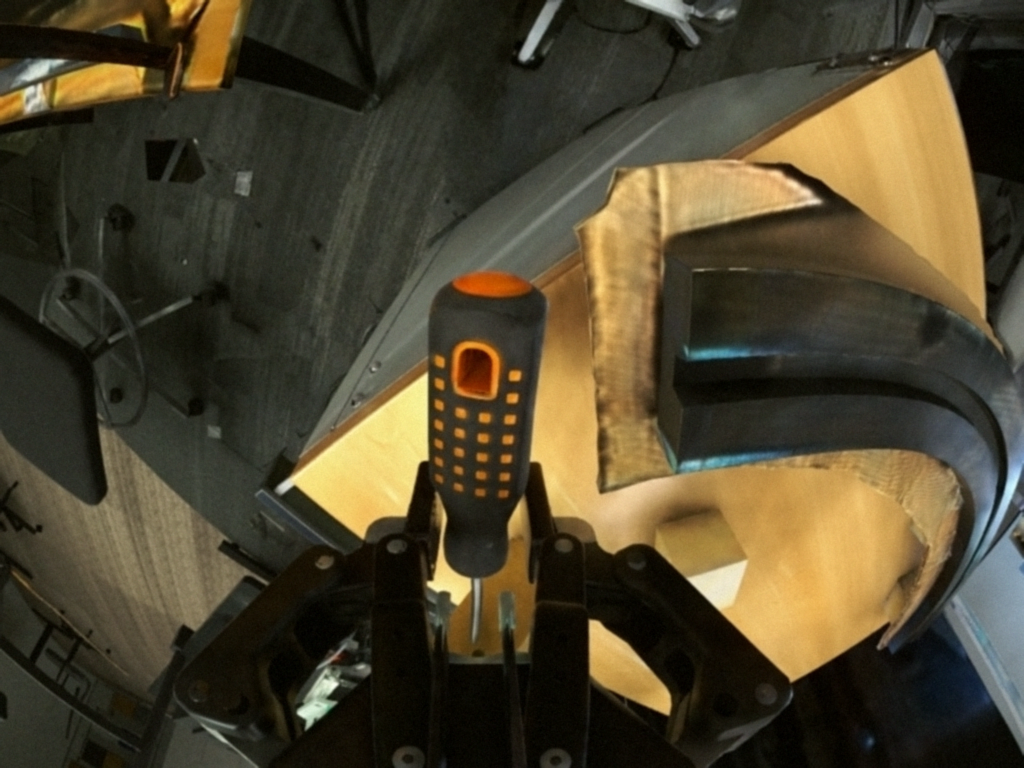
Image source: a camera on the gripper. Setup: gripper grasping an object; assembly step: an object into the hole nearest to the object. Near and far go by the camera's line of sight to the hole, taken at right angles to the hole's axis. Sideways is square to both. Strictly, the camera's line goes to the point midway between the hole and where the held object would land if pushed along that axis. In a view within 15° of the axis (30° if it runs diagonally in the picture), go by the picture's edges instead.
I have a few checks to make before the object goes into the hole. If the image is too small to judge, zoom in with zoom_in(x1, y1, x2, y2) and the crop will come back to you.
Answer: zoom_in(400, 590, 500, 690)
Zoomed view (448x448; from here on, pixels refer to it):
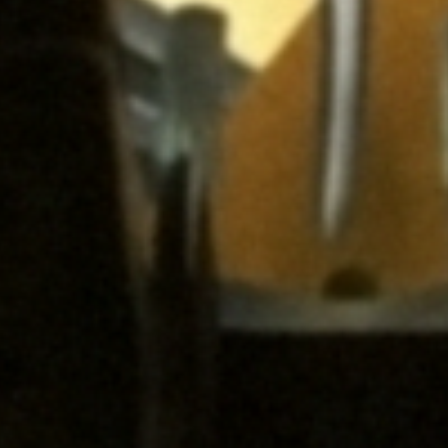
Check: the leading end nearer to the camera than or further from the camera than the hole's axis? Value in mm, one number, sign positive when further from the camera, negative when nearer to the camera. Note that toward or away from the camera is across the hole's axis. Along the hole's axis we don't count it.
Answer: 5.6
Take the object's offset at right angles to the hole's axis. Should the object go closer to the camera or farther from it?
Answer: Closer
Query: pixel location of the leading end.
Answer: x=331, y=240
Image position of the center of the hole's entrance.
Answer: x=351, y=289
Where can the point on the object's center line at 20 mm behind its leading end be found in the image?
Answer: x=334, y=155
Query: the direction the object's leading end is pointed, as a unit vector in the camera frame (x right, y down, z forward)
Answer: [-0.08, 0.87, 0.48]
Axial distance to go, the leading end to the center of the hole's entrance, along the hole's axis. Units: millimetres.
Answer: 2.1 mm
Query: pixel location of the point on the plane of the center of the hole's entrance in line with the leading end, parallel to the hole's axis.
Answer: x=337, y=248
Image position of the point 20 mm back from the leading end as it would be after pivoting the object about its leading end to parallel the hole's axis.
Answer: x=265, y=156
